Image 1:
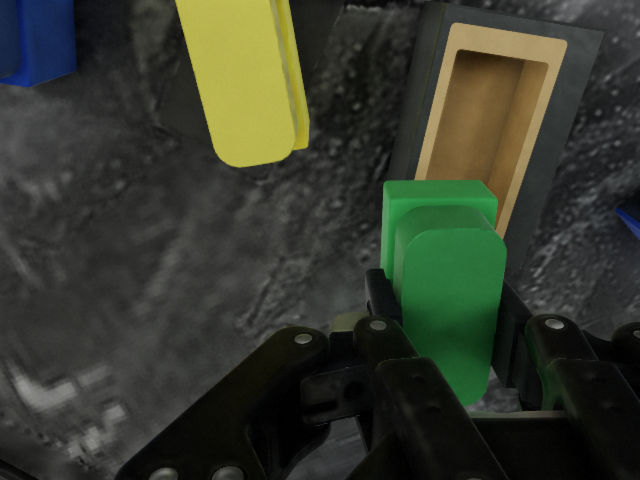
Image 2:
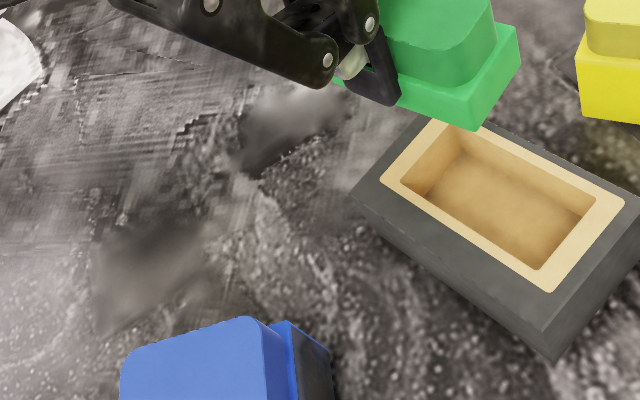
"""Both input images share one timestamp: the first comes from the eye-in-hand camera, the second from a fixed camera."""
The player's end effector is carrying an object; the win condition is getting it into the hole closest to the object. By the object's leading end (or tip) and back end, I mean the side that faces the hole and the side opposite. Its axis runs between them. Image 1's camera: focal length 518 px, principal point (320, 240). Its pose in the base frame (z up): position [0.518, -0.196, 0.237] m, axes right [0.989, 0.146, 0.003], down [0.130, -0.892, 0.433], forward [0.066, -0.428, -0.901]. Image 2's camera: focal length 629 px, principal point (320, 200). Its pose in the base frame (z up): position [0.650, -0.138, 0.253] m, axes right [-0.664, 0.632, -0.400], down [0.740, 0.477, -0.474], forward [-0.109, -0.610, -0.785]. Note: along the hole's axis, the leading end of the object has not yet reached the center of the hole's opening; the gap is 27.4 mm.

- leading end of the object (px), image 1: (425, 268)
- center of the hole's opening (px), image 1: (477, 147)
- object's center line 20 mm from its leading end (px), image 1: (437, 297)
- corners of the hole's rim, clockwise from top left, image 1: (457, 48), (549, 63), (494, 232), (414, 221)
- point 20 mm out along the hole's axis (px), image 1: (494, 164)
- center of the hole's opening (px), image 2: (490, 189)
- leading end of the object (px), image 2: (421, 73)
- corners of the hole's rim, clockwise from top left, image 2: (451, 121), (598, 198), (537, 272), (398, 181)
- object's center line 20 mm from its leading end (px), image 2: (407, 35)
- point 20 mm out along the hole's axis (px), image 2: (479, 160)
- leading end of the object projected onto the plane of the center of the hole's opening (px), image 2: (440, 116)
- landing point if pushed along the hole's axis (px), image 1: (412, 234)

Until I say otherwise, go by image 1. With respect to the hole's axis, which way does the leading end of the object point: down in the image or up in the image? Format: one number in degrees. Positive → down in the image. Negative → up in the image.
2

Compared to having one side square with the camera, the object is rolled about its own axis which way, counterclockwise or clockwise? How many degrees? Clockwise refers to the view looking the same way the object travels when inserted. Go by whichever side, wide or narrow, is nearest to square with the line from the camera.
23° clockwise

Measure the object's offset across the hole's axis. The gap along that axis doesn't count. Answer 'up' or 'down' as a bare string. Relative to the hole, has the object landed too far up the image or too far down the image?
down

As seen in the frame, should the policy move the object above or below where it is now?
Above

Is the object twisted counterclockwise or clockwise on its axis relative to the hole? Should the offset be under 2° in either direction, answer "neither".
counterclockwise
